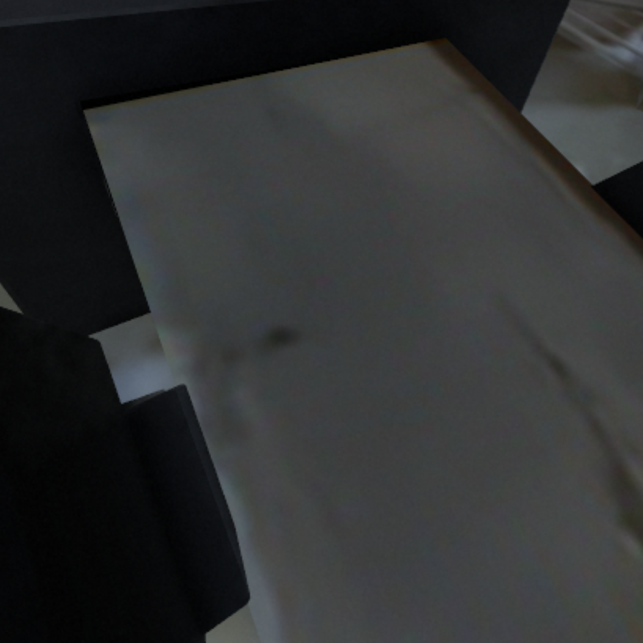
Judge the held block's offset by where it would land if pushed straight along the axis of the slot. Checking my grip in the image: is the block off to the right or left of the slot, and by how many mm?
Right, 0.8 mm
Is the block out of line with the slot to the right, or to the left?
right
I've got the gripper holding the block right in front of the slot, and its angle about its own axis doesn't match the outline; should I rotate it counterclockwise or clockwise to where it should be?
Rotate it 2° clockwise.
